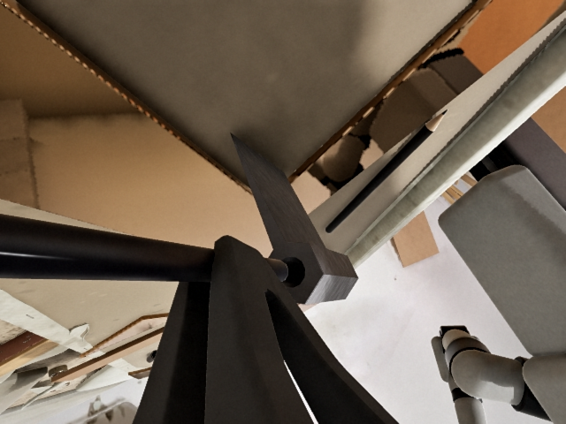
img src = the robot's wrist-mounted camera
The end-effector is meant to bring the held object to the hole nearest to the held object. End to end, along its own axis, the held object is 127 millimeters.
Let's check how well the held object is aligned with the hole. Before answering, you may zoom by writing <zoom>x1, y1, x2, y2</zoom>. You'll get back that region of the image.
<zoom>250, 220, 350, 320</zoom>
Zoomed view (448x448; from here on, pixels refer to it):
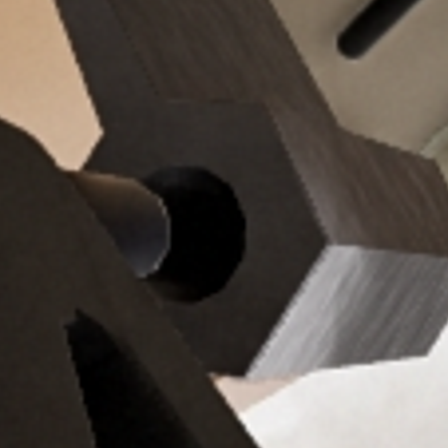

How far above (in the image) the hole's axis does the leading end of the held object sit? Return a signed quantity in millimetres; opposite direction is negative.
-0.3

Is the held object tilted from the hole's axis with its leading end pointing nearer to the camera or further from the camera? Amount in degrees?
0°

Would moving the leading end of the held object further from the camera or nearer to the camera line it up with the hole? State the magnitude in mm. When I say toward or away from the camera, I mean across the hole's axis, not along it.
Further, 2.9 mm

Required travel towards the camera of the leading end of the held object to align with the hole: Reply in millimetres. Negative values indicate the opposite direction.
-2.9
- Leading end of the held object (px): [131, 232]
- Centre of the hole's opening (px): [180, 233]
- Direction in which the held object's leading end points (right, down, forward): [0.41, 0.20, 0.89]
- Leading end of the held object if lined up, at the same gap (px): [96, 224]
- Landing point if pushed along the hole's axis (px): [213, 240]
